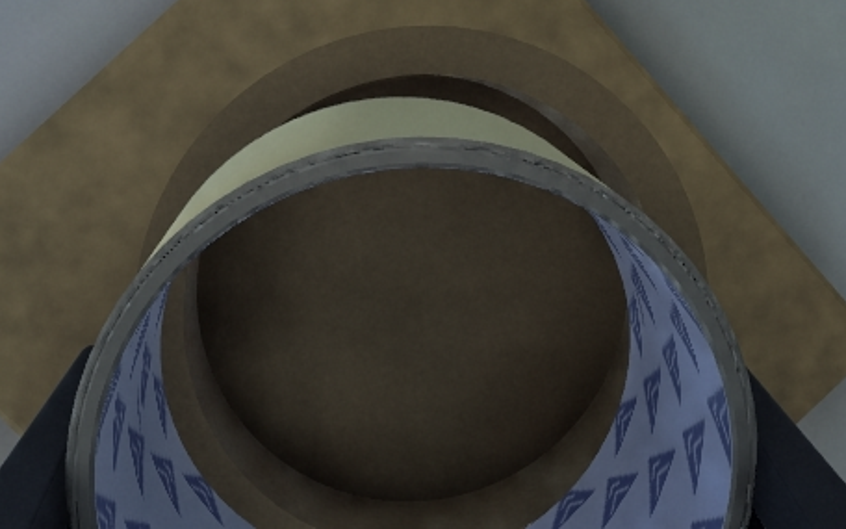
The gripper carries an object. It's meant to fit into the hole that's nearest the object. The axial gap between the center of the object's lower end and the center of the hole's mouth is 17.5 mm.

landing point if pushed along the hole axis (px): (391, 325)
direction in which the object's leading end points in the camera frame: [-0.08, -0.16, 0.98]

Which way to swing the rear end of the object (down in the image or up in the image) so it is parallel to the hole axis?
up
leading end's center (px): (399, 351)
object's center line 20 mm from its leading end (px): (407, 399)
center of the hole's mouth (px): (429, 317)

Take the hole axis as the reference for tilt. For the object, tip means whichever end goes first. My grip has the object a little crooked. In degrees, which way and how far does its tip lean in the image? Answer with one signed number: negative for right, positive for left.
-1.7°

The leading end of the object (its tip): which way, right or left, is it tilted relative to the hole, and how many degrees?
Right, 1.7°

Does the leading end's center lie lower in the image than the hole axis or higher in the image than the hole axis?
lower

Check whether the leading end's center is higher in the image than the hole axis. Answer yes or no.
no
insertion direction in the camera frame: [-0.11, -0.08, 0.99]
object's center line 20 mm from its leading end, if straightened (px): (411, 388)
